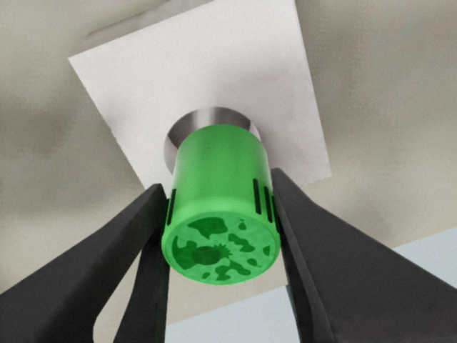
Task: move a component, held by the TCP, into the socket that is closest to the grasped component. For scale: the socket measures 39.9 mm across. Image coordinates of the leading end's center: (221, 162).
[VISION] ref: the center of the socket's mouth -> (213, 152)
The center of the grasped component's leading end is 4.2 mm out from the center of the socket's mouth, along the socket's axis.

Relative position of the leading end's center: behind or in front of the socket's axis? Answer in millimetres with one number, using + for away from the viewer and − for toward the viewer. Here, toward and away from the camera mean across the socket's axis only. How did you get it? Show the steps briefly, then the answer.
Leading end at (221, 162), socket at (213, 152)
Gap along the axis ≈ 4.2 mm
Pushed straight in, it lands at (220, 157)
Its miss has a component of 6.5 px away from the viewer
Scale that way ≈ 2.1 px/mm
Offset = 6.5 / 2.1 = 3.1 mm
Answer: 3.1

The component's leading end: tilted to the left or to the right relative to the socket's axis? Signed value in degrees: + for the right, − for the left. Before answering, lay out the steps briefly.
Leading end at (221, 162)
30 mm back along its center line: (221, 216)
If it were straight, that would be at (230, 210)
The difference has a component of 10.3 px to the left
At about 2.97 px/mm, that's 10.3 / 2.97 = 3.5 mm
Its rear end leans asin(3.5 / 30) = 7° that way, so its leading end points to the right
Answer: 7

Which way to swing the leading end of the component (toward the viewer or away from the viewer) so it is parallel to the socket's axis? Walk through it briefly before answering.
If it were straight, the component would be seen about 32° from end-on
It's seen about 37° from end-on
Its rear end leans 37 - 32 = 5° away from the viewer, so its leading end points toward the viewer
Answer: away

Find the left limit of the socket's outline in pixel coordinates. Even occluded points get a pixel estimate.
(164, 160)

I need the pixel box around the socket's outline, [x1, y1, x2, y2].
[163, 106, 261, 192]

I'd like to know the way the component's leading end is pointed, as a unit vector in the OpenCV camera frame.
[-0.01, -0.62, 0.79]

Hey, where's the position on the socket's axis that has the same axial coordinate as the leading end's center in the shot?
(213, 157)
